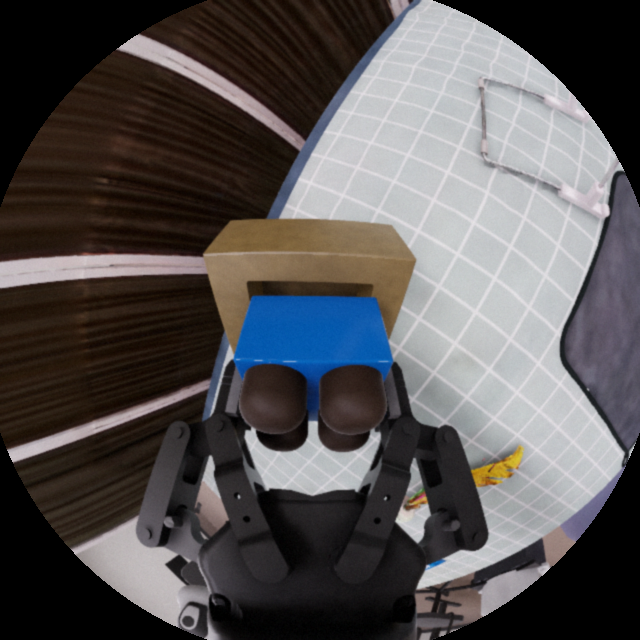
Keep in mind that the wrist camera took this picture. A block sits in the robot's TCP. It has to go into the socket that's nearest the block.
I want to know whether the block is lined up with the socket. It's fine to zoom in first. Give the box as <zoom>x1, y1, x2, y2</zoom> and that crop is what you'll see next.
<zoom>150, 230, 450, 530</zoom>
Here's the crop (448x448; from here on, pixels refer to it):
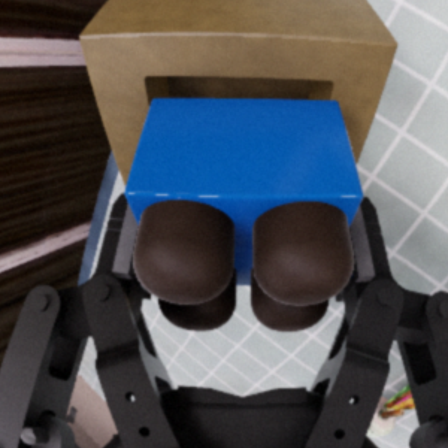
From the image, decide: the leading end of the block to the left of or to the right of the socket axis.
Right
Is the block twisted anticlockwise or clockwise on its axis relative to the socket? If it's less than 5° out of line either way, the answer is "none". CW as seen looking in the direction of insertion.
none
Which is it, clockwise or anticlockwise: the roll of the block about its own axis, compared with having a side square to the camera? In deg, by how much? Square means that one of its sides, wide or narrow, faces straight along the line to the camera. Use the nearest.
0°
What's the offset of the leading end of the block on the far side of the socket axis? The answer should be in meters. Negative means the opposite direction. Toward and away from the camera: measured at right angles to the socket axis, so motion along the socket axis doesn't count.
0.0041
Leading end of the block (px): (244, 161)
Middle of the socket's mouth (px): (237, 145)
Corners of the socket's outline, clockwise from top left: (143, 76), (334, 80), (306, 195), (167, 192)
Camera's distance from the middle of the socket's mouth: 13.3 cm
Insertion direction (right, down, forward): [-0.02, -0.69, 0.72]
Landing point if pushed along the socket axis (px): (244, 153)
